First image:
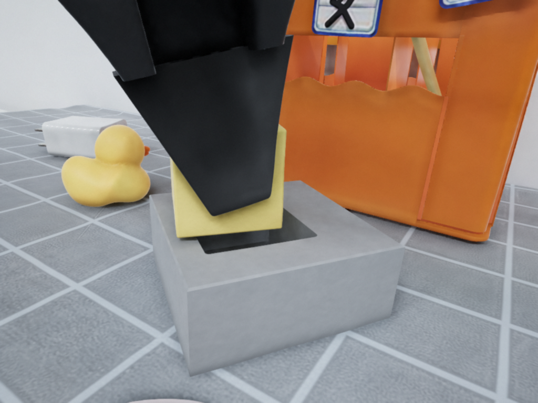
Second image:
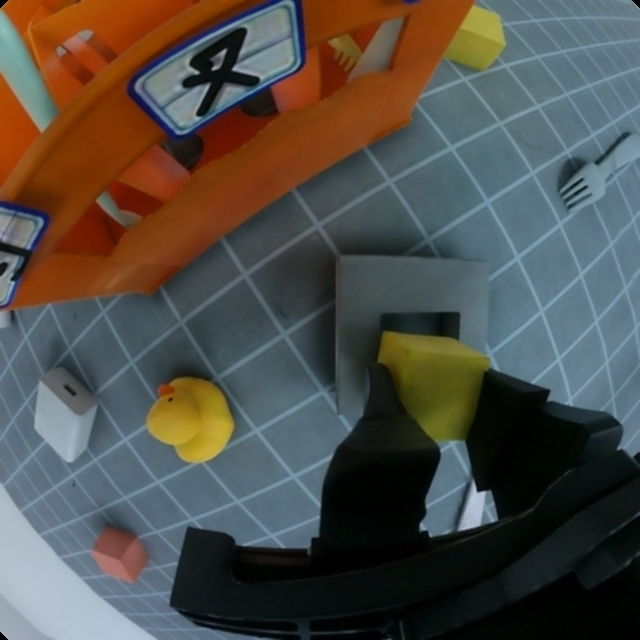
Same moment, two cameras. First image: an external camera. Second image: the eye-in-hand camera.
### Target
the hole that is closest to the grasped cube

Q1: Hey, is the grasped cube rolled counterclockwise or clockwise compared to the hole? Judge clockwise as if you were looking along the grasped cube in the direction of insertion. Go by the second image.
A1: Clockwise
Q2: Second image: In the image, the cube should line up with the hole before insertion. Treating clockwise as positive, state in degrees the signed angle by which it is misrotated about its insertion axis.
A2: +8°
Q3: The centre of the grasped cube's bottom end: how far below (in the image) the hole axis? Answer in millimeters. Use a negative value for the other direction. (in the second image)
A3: 7.0
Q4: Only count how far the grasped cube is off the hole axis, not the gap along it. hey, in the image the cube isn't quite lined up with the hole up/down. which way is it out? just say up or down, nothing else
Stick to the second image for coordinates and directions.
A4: down
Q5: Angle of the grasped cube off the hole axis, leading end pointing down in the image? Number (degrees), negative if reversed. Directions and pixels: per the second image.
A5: -1
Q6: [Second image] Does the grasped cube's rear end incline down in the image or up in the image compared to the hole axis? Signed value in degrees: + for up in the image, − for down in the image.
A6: -1
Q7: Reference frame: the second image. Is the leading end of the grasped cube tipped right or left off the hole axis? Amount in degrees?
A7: Left, 2 deg
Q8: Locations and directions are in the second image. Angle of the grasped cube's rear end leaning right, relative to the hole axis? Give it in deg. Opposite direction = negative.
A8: 2
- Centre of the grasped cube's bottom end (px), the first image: (223, 212)
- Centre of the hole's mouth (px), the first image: (244, 220)
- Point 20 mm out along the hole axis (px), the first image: (246, 169)
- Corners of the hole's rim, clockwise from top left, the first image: (179, 207), (271, 197), (318, 236), (206, 255)
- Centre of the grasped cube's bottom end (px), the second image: (411, 371)
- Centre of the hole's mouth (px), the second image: (420, 354)
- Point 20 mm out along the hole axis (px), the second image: (434, 365)
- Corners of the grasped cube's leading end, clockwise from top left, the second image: (382, 328), (452, 338), (435, 408), (368, 403)
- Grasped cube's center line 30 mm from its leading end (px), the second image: (435, 394)
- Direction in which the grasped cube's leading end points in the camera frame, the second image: [-0.01, -0.14, 0.99]
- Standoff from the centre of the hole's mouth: 2.5 mm
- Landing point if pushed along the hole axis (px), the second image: (409, 369)
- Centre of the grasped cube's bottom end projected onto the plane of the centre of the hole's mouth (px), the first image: (223, 218)
